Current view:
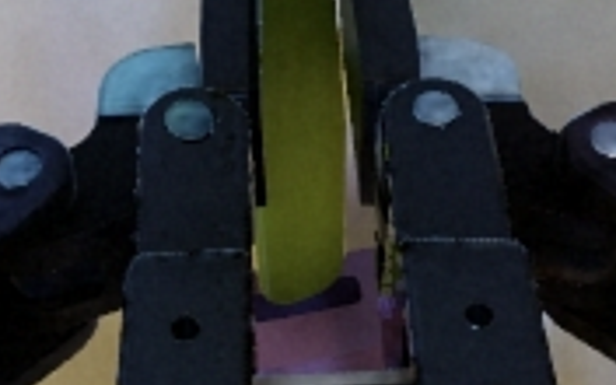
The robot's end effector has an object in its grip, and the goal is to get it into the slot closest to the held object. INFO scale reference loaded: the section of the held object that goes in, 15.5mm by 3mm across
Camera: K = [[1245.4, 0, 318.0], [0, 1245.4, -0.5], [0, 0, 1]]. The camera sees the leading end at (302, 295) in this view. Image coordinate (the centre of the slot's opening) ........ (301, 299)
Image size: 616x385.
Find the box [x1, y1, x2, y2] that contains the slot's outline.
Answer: [241, 276, 362, 323]
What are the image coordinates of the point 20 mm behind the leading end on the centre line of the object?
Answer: (299, 188)
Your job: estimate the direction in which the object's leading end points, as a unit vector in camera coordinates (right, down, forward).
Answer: [0.02, 0.90, 0.43]
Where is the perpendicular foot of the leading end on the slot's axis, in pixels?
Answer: (301, 295)
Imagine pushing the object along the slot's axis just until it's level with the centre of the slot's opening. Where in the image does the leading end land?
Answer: (303, 299)
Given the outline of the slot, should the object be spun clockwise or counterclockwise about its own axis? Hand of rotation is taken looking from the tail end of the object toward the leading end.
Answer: clockwise
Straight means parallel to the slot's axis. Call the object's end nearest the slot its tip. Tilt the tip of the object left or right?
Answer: Right
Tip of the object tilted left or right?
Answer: Left
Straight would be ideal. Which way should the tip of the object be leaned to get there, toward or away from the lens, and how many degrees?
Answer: Away from the lens, 4°
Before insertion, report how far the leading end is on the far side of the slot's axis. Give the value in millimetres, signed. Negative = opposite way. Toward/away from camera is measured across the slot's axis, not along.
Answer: -0.1
